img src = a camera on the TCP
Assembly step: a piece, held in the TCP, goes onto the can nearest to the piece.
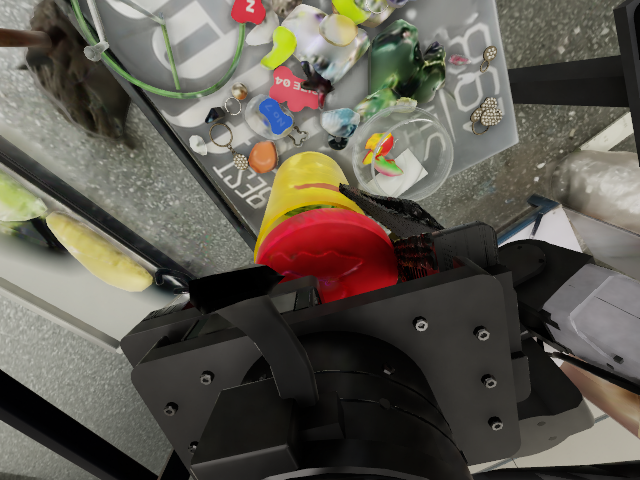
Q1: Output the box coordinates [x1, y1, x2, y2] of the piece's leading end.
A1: [255, 208, 393, 314]
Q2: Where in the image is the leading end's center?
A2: (325, 269)
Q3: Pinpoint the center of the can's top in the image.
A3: (317, 260)
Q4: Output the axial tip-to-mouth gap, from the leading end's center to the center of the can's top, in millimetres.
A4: 9 mm
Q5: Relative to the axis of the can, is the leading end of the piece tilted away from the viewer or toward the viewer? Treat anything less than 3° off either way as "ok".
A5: toward
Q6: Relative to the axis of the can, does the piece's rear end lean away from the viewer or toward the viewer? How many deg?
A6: away, 8°
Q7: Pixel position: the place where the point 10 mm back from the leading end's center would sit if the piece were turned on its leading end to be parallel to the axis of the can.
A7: (327, 278)
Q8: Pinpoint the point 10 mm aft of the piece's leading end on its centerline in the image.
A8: (327, 279)
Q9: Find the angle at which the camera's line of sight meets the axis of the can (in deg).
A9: 32°
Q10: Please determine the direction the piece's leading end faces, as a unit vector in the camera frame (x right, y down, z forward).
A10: [-0.09, -0.57, 0.81]
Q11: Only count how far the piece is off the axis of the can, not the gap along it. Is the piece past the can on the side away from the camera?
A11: Yes
